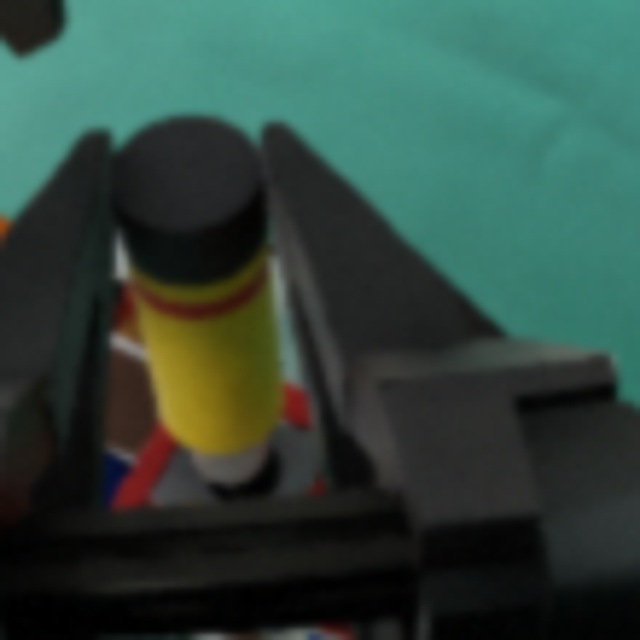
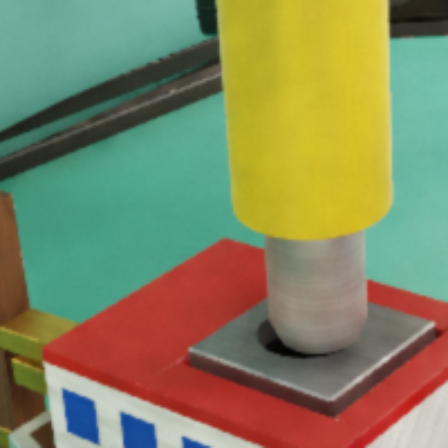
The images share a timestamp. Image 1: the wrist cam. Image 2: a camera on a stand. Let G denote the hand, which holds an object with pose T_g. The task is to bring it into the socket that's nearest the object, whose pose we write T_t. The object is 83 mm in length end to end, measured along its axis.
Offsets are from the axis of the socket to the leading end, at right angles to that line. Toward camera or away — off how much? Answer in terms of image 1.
2 mm away from the camera.
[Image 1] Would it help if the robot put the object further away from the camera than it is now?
No
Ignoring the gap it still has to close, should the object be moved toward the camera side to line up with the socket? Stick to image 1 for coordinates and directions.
Yes
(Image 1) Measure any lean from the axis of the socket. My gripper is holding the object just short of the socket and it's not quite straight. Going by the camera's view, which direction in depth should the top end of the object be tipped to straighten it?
Toward the camera
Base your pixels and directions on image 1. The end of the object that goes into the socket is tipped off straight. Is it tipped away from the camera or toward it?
toward
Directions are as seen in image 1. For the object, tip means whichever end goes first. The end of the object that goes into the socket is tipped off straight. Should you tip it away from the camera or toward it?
away
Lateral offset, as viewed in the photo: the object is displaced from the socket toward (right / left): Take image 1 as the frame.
Left
